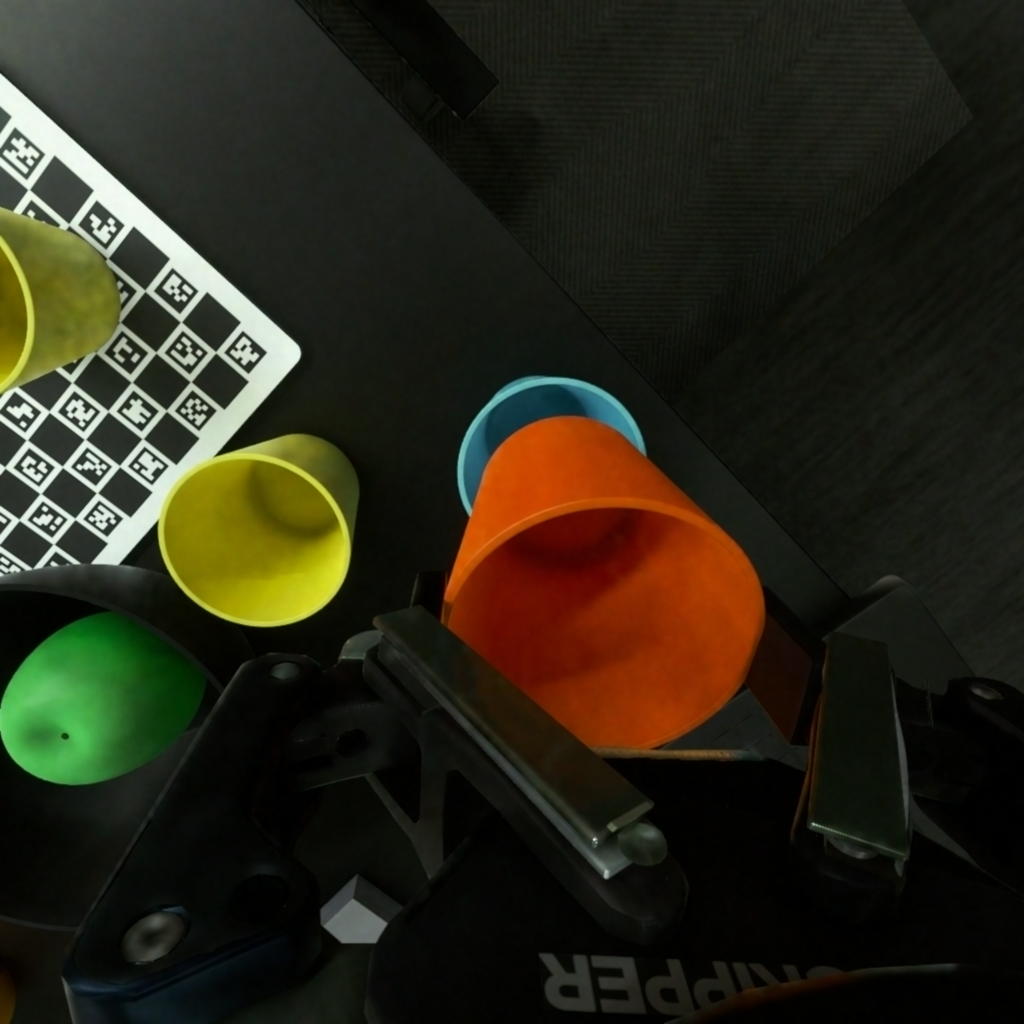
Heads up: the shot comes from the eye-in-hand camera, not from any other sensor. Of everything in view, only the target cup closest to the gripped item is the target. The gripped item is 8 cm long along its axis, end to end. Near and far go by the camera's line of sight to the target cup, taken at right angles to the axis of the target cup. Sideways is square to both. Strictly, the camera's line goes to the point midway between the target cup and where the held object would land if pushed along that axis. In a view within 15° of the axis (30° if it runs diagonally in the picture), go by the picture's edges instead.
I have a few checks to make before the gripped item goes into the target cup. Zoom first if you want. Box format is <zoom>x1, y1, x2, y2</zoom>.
<zoom>270, 260, 790, 780</zoom>
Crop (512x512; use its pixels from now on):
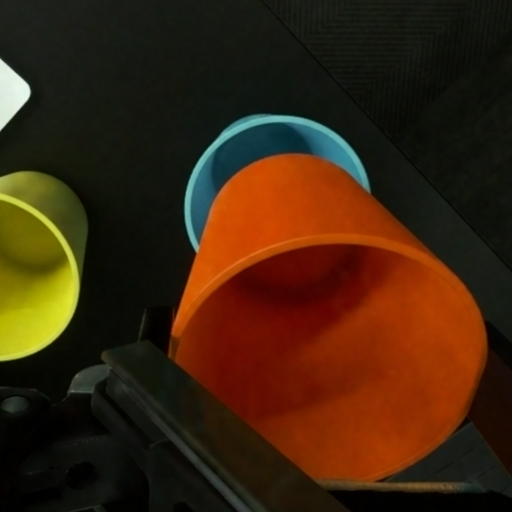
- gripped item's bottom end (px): (289, 230)
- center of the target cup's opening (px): (278, 210)
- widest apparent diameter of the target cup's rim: 176 px
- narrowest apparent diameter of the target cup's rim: 166 px
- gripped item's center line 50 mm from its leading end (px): (308, 308)
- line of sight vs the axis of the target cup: 17.5°
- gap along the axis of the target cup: 40.7 mm
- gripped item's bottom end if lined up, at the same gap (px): (291, 242)
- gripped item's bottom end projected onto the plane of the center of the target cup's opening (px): (276, 199)
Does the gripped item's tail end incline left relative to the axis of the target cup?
yes
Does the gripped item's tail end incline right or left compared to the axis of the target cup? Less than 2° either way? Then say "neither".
left
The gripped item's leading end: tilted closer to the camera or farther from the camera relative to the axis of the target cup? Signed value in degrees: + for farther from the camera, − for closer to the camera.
-7.5
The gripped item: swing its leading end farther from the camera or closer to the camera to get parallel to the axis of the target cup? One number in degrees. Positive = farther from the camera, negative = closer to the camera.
7.5
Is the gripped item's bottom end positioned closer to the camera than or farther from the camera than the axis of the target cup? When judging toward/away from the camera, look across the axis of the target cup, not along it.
closer
